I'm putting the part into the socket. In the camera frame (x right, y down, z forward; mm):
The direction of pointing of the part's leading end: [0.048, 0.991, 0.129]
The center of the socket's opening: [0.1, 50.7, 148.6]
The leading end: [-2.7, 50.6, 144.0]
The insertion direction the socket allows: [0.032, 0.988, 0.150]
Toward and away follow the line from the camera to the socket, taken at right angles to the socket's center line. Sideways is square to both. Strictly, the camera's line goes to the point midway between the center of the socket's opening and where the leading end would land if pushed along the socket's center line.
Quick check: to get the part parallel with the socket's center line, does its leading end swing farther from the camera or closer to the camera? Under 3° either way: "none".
none
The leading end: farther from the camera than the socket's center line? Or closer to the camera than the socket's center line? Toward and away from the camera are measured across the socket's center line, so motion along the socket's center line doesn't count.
Closer
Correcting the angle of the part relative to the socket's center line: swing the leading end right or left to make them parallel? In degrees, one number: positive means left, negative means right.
1
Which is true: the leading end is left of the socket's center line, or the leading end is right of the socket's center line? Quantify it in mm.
Left, 2.9 mm
